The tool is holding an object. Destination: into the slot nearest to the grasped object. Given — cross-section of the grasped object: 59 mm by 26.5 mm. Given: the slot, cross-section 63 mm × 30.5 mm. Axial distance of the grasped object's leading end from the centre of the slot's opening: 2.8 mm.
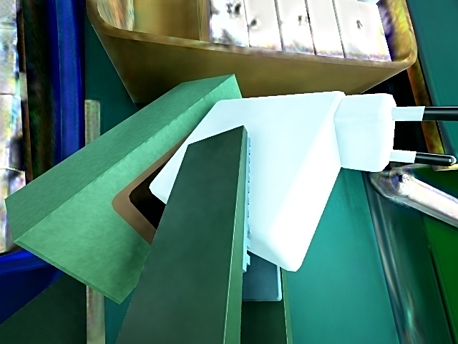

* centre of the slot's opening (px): (192, 173)
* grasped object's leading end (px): (199, 156)
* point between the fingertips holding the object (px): (236, 170)
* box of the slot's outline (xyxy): [125, 116, 235, 237]
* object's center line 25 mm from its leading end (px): (235, 162)
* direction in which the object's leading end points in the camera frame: [-0.74, -0.16, 0.66]
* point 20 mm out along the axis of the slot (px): (218, 181)
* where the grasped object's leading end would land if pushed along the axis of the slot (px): (195, 155)

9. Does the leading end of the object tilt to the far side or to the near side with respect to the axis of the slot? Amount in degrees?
0 degrees

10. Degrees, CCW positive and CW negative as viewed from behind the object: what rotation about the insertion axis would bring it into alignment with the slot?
-10°

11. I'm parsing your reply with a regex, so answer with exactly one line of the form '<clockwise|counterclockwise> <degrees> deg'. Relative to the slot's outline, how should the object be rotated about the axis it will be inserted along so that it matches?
clockwise 10 deg
